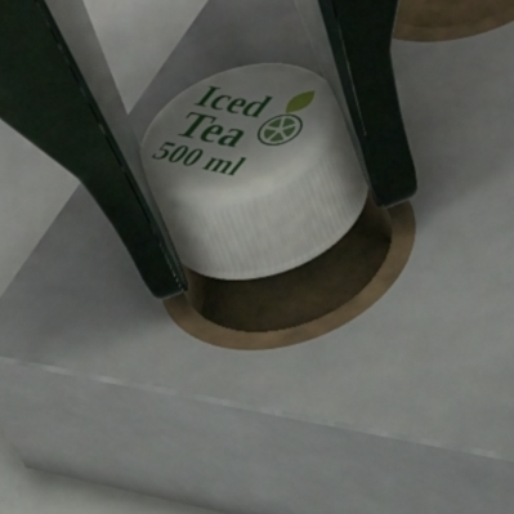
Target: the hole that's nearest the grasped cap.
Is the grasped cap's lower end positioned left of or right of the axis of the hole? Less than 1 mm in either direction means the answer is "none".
none
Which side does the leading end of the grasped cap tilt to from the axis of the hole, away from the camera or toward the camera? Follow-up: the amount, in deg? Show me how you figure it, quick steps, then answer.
Leading end at x=266, y=205
10 mm back along its center line: x=246, y=154
If it were straight, that would be at x=246, y=155
The difference has a component of 0.7 px away from the camera
At about 4.35 px/mm, that's 0.7 / 4.35 = 0.2 mm
Its top leans asin(0.2 / 10) = 1° that way, so its leading end points toward the camera
So: toward, 1°
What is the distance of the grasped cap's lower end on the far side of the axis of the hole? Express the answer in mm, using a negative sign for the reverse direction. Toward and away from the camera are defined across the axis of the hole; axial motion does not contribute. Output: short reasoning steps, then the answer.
Leading end at x=266, y=205, hole at x=285, y=251
Gap along the axis ≈ 2.6 mm
Pushed straight in, it lands at x=271, y=218
Its miss has a component of 35.5 px away from the camera
Scale that way ≈ 4.48 px/mm
Offset = 35.5 / 4.48 = 7.9 mm
So: 7.9
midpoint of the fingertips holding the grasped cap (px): x=258, y=183
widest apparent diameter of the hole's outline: 219 px
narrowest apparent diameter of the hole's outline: 143 px
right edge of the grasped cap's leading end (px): x=364, y=167
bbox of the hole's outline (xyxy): [181, 175, 391, 332]
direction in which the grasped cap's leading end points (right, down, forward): [0.32, 0.68, 0.66]
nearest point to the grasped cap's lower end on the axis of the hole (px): x=280, y=238
